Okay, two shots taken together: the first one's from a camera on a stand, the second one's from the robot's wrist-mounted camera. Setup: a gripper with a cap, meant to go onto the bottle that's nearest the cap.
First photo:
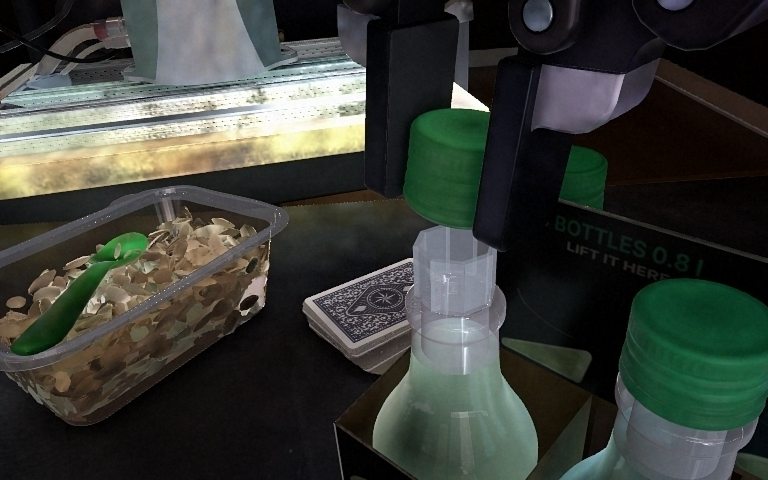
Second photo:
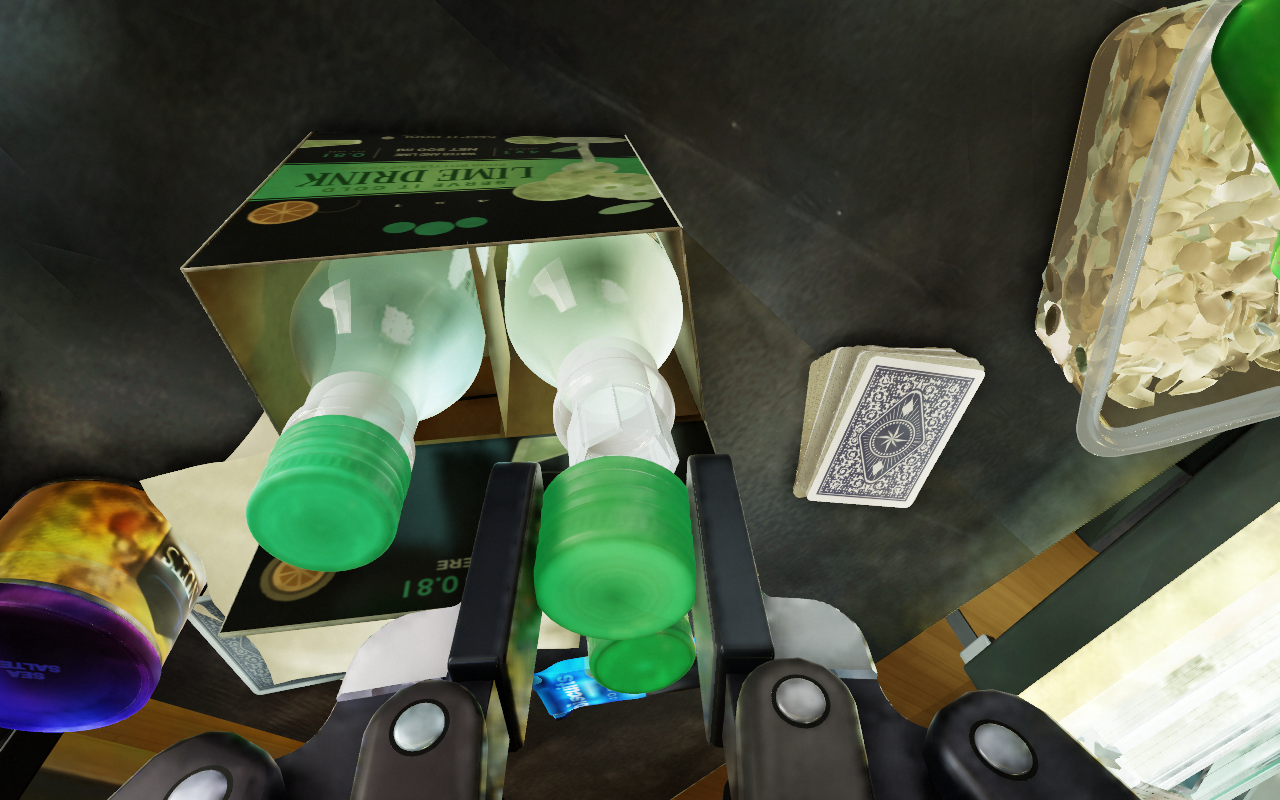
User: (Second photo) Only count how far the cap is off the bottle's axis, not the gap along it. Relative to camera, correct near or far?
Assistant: Far

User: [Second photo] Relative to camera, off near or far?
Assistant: Near

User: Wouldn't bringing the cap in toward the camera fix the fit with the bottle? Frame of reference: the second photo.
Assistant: No

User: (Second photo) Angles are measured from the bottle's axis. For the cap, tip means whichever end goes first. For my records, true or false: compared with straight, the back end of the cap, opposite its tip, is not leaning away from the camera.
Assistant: False

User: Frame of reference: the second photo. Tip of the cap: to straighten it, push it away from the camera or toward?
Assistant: Away

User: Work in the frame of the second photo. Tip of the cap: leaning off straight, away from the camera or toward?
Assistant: Toward

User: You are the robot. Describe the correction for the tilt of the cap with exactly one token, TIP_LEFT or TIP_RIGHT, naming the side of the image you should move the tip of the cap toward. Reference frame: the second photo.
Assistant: TIP_LEFT

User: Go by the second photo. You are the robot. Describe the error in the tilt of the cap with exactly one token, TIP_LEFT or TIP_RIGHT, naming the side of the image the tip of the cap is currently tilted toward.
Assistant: TIP_RIGHT

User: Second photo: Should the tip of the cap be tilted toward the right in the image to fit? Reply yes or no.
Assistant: no

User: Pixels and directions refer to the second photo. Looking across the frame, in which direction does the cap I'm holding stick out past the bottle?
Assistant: To the left.

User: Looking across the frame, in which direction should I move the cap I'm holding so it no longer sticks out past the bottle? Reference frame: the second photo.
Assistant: To the right.
